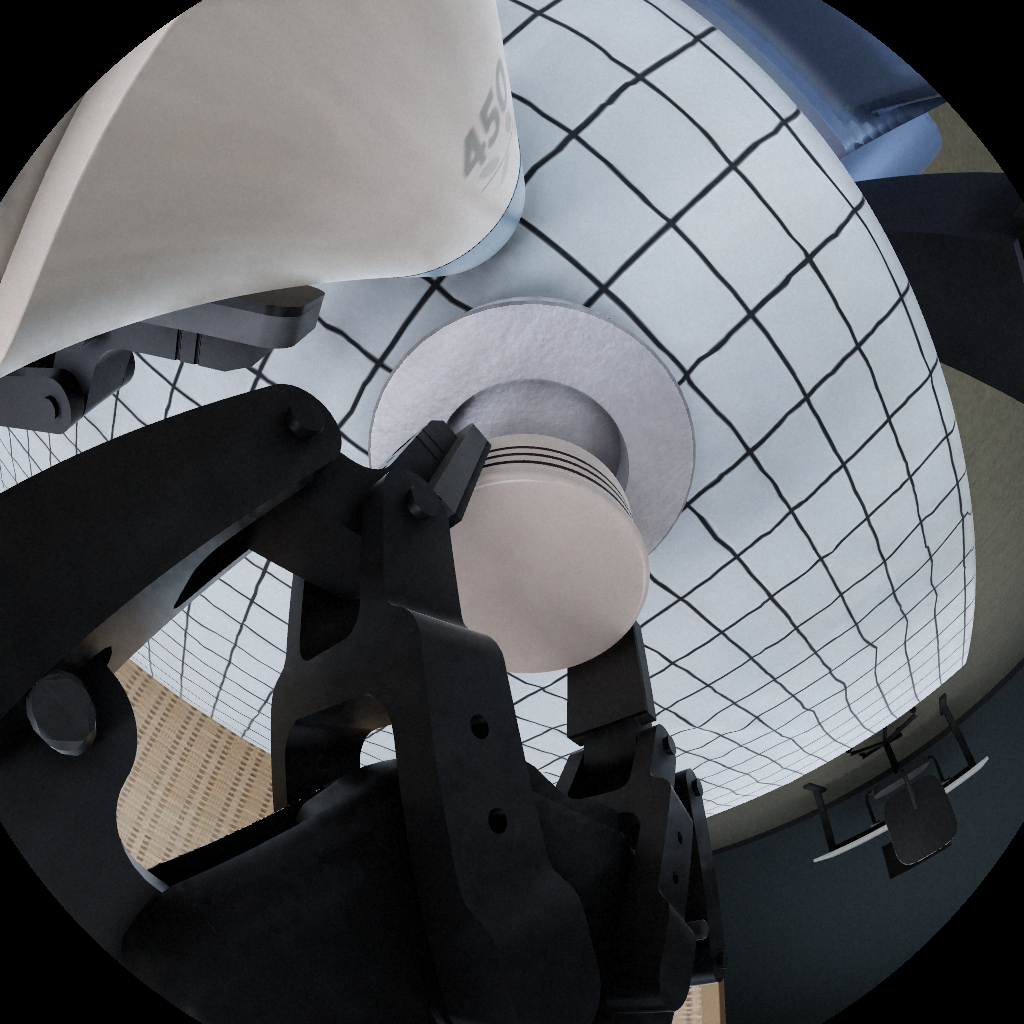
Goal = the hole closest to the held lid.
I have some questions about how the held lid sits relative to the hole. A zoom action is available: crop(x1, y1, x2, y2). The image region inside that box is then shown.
crop(400, 310, 780, 690)
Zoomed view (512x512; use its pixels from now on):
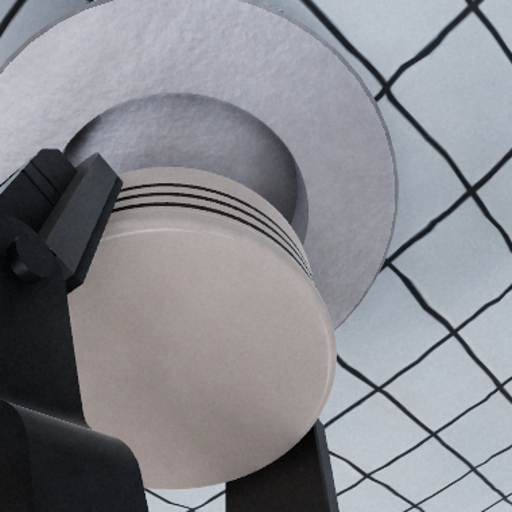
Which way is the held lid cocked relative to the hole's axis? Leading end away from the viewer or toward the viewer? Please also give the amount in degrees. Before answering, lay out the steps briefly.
Leading end at (169, 304)
20 mm back along its center line: (165, 359)
If it were straight, that would be at (166, 365)
The difference has a component of 4.9 px toward the viewer
At about 3.91 px/mm, that's 4.9 / 3.91 = 1.3 mm
Its rear end leans asin(1.3 / 20) = 4° that way, so its leading end points away from the viewer
So: 4° away
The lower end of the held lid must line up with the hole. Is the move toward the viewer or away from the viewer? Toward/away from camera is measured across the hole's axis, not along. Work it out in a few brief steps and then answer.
Leading end at (169, 304), hole at (176, 223)
Gap along the axis ≈ 25.2 mm
Pushed straight in, it lands at (172, 247)
Its miss has a component of 24.5 px away from the viewer
Scale that way ≈ 3.44 px/mm
Offset = 24.5 / 3.44 = 7.1 mm
So: toward
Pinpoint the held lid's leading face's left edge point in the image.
(30, 296)
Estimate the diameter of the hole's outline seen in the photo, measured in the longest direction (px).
264
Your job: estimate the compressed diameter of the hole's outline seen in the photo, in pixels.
235
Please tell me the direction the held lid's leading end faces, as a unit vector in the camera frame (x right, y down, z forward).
[0.07, -0.48, 0.88]
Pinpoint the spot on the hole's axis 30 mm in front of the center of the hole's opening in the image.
(173, 289)
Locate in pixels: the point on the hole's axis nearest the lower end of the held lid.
(173, 277)
